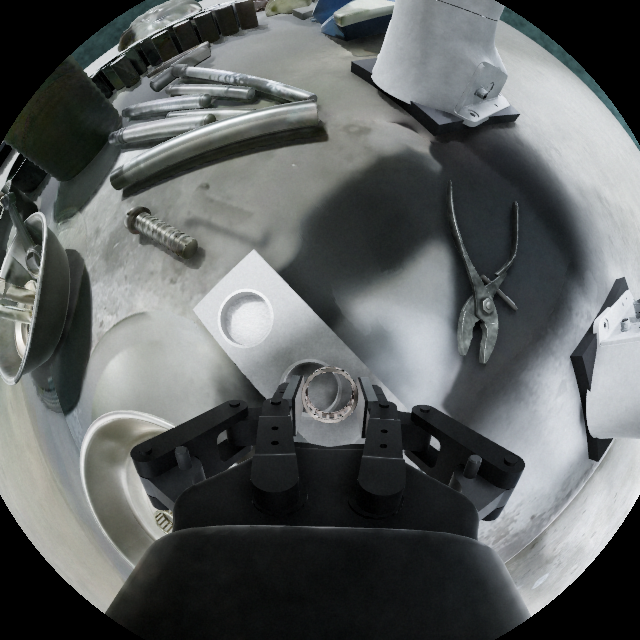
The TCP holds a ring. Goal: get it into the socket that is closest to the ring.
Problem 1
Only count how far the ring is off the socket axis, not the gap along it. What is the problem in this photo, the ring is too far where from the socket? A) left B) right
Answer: B
